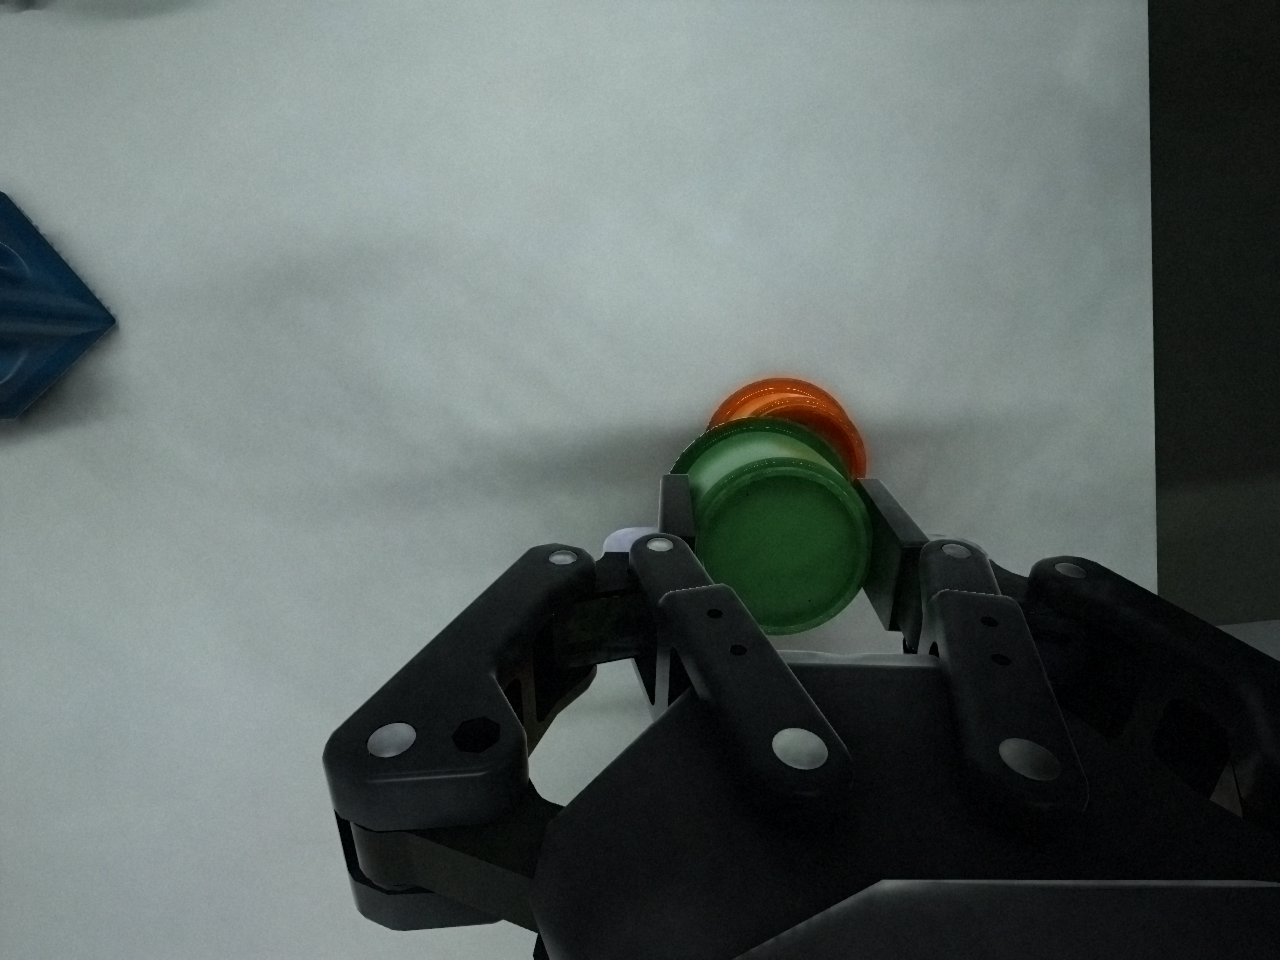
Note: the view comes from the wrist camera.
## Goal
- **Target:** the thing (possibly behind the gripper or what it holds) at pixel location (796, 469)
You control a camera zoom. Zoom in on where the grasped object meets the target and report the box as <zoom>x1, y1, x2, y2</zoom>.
<zoom>560, 300, 950, 690</zoom>
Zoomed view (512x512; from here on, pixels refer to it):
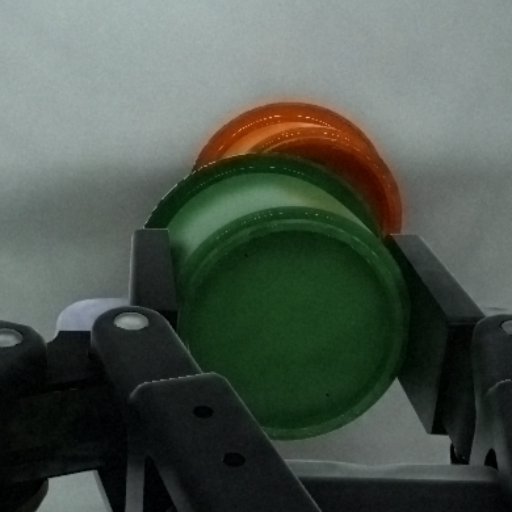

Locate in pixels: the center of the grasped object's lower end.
[258, 277]

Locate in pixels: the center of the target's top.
[310, 222]

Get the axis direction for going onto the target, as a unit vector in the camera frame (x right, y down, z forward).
[0.05, -0.16, 0.99]

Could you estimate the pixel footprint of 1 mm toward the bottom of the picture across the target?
4.6

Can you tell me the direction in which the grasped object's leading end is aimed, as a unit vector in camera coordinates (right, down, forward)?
[0.02, -0.21, 0.98]

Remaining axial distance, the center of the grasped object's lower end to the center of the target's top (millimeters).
Hard to tell from nearly end-on: about 0 to 18 mm. A look from the side would settle it.

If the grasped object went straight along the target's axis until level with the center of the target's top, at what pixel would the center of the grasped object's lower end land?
[256, 274]

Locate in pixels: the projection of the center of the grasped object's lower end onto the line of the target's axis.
[313, 224]

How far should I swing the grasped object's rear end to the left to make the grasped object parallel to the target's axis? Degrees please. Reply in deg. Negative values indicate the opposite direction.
1

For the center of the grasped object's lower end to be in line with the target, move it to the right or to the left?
Right

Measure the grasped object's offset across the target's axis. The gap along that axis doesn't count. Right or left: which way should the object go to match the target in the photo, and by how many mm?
Right, 11.3 mm

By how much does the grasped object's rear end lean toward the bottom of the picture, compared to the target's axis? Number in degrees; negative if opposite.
3

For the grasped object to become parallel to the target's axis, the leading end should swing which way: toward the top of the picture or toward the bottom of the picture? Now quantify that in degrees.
Down, 3°

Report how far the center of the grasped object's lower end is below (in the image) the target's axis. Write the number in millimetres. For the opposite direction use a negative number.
11.8

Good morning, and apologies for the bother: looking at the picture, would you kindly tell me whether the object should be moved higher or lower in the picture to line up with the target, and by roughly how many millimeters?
Higher, by 11.8 mm
